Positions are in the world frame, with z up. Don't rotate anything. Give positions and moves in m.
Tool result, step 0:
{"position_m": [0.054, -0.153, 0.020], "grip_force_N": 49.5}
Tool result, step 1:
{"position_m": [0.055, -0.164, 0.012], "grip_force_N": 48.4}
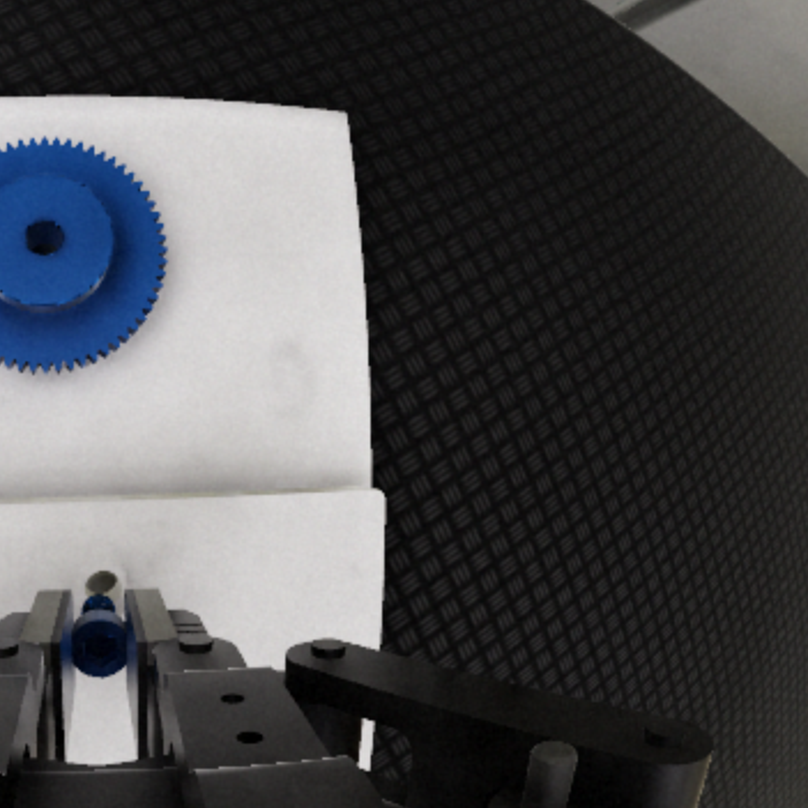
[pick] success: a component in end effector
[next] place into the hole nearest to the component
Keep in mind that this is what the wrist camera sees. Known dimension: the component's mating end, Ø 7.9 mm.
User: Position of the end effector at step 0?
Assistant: [0.054, -0.153, 0.020]
